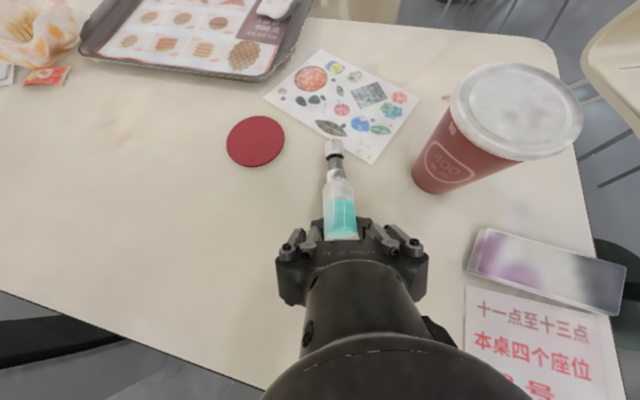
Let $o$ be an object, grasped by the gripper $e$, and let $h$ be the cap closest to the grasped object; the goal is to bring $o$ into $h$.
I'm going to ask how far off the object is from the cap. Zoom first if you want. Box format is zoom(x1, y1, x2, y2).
zoom(280, 130, 380, 230)
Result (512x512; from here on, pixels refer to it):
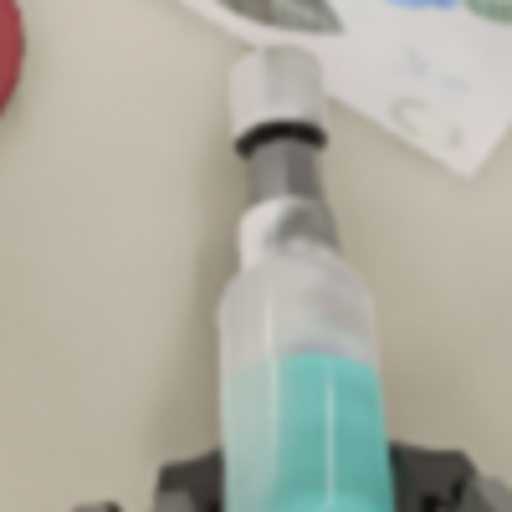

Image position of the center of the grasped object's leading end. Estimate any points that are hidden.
[283, 163]

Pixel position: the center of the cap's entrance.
[281, 143]

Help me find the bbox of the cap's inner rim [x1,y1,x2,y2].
[241, 122, 321, 163]

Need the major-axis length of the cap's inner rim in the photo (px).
81

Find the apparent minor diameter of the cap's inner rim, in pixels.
41

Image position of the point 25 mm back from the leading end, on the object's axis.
[289, 244]

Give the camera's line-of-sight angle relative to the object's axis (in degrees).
53

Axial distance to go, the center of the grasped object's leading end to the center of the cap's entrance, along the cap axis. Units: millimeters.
8 mm

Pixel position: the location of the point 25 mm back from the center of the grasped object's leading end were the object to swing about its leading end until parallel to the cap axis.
[290, 251]

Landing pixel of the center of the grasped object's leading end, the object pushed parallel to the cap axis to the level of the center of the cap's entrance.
[282, 136]

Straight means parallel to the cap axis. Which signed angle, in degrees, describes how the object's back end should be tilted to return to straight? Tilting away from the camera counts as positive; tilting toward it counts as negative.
+9°

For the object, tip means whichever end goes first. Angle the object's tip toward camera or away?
toward

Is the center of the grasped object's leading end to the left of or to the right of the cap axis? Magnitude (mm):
0 mm

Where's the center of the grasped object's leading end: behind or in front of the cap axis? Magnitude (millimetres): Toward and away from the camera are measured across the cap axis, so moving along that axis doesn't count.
Hard to tell from this view: somewhere between 11 mm in front and 1 mm behind. A closer look or another angle would help.
